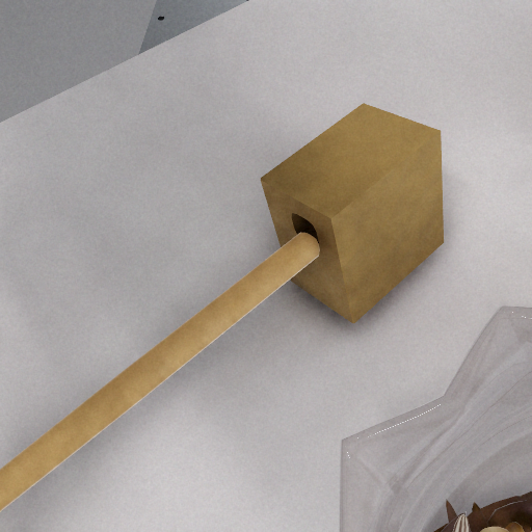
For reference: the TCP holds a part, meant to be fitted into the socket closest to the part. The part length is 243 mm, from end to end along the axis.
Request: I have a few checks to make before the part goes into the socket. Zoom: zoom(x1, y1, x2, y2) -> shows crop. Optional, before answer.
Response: zoom(230, 180, 360, 310)
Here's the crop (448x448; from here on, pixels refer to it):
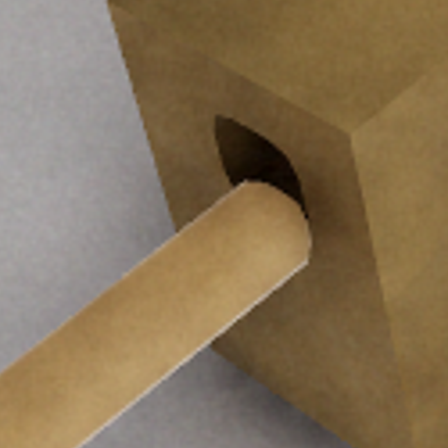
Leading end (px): [284, 215]
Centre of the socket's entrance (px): [260, 174]
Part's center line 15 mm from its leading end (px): [145, 326]
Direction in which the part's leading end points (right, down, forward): [0.74, -0.58, 0.34]
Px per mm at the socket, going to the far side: 5.1
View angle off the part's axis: 65°
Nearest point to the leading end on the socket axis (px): [241, 190]
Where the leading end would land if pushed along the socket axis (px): [303, 199]
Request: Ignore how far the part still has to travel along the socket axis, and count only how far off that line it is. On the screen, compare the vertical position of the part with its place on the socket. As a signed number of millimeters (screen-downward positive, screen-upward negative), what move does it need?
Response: -3.7 mm
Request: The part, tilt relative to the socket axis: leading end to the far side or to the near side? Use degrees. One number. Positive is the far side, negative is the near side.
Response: 1
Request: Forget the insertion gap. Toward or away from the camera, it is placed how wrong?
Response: Too much toward the camera
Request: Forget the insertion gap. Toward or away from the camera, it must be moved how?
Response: Away from the camera
